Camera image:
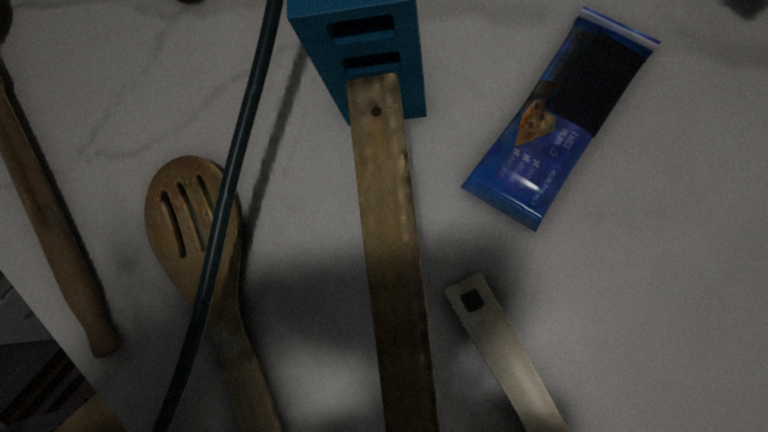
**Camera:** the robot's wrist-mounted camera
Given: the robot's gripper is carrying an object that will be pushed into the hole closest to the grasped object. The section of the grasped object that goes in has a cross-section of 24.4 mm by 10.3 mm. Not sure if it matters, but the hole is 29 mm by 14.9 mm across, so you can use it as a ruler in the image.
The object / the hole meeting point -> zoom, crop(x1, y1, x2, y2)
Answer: crop(230, 0, 520, 290)
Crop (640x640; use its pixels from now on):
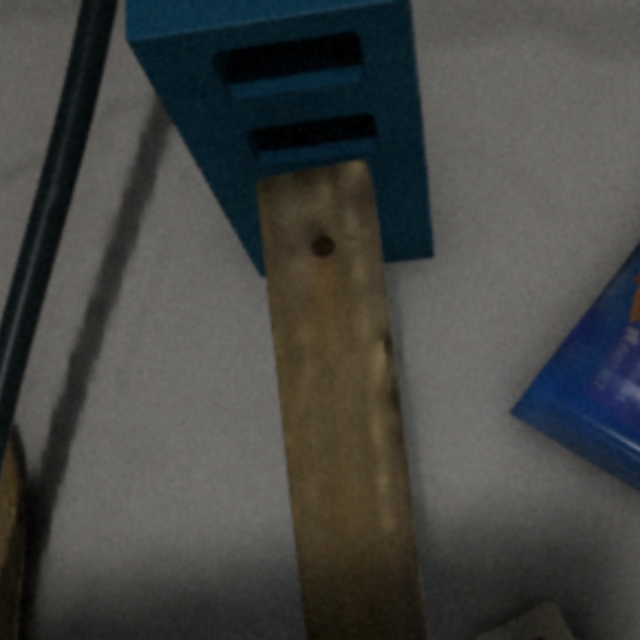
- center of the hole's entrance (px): (312, 140)
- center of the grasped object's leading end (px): (313, 177)
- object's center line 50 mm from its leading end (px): (339, 398)
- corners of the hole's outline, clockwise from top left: (241, 130), (373, 112), (380, 150), (257, 166)
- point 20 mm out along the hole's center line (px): (317, 222)
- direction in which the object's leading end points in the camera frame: [-0.11, -0.97, 0.22]
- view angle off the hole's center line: 57°
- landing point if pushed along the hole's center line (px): (311, 124)
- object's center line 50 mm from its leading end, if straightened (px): (325, 401)
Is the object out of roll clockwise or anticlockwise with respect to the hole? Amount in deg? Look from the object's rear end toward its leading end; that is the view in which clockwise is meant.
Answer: anticlockwise, 1°
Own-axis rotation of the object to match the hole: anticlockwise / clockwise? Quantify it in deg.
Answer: clockwise, 1°
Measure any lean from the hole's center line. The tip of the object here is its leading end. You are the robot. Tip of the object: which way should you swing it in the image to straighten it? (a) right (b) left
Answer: a
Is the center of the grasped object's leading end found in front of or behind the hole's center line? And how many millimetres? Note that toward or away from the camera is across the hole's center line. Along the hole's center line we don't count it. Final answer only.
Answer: in front, 6 mm
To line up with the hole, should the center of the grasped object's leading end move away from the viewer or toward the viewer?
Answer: away
